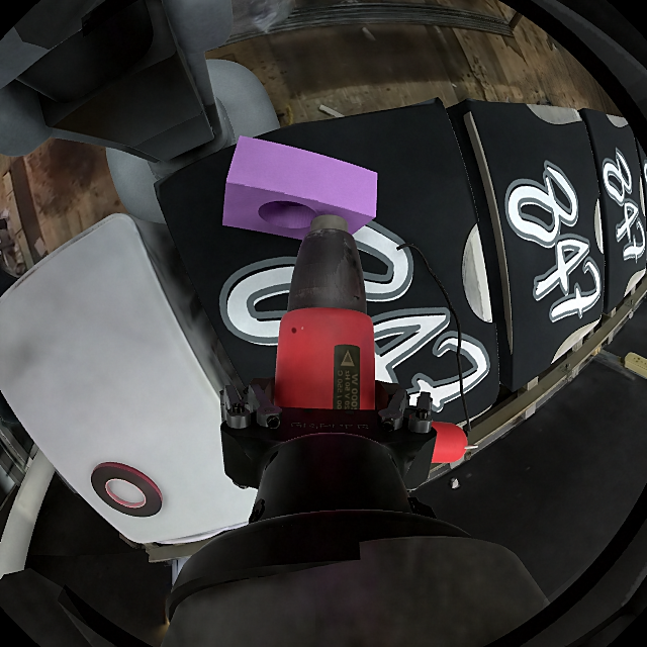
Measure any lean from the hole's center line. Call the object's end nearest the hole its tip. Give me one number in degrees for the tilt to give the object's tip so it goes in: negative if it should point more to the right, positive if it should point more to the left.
-3°
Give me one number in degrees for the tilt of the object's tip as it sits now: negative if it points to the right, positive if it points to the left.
+3°
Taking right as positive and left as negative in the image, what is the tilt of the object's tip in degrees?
-3°
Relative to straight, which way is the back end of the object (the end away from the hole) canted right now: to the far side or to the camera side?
Camera side
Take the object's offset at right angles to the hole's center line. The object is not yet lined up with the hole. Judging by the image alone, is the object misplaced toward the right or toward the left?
Toward the right
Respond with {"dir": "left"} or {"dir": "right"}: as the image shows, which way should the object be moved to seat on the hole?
{"dir": "left"}
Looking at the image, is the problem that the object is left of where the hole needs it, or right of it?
It's right of it.
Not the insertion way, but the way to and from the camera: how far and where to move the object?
4.8 mm farther from the camera
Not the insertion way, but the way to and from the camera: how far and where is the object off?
4.8 mm too close to the camera
